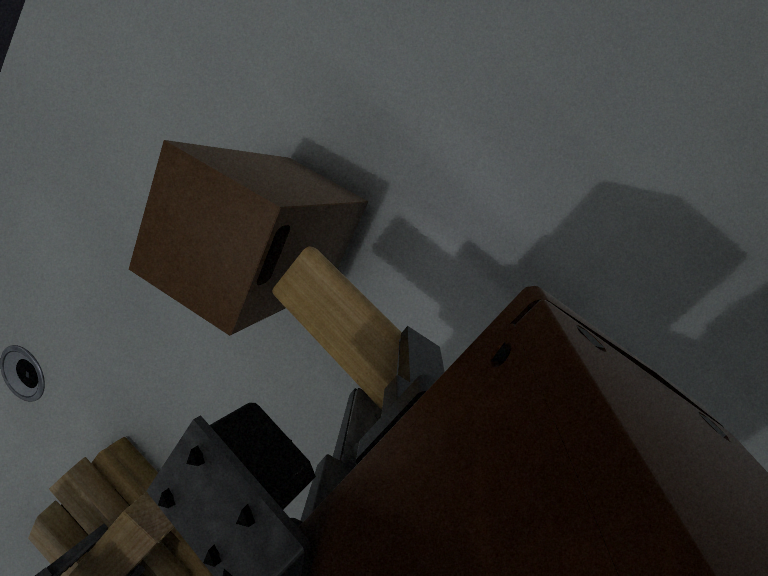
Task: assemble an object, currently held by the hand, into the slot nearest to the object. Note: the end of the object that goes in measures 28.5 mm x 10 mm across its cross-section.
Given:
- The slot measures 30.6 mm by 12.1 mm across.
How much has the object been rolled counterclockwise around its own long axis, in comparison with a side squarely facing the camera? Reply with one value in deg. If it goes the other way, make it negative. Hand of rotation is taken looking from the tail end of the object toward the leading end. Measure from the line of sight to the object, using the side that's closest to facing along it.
19

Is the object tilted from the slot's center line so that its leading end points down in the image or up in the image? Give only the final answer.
up

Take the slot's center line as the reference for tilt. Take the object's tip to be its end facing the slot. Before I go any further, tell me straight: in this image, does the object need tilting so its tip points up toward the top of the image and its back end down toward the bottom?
No

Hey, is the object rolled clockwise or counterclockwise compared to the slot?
clockwise

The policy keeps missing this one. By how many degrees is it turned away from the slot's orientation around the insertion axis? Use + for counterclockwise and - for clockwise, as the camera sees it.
-10°

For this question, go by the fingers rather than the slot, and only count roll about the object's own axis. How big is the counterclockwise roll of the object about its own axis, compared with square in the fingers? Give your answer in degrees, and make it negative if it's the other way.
-10

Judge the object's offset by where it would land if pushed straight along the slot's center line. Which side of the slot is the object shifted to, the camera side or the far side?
The far side, 3 mm.

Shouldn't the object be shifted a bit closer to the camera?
Yes

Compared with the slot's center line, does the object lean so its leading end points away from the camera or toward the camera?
away

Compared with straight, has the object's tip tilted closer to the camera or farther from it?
Farther from the camera.

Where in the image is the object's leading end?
(292, 269)

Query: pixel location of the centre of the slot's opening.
(273, 255)

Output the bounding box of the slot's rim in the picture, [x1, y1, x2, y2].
[257, 225, 290, 284]

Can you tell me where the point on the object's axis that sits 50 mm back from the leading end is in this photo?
(368, 347)

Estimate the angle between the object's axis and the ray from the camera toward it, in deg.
65 degrees

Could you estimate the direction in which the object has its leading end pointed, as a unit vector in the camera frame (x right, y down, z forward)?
[-0.70, -0.67, 0.26]

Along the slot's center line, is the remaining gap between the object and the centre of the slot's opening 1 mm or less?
no

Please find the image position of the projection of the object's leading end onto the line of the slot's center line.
(291, 266)

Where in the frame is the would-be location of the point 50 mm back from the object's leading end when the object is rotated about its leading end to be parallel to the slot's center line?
(386, 326)

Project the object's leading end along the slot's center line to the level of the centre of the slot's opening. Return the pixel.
(274, 258)
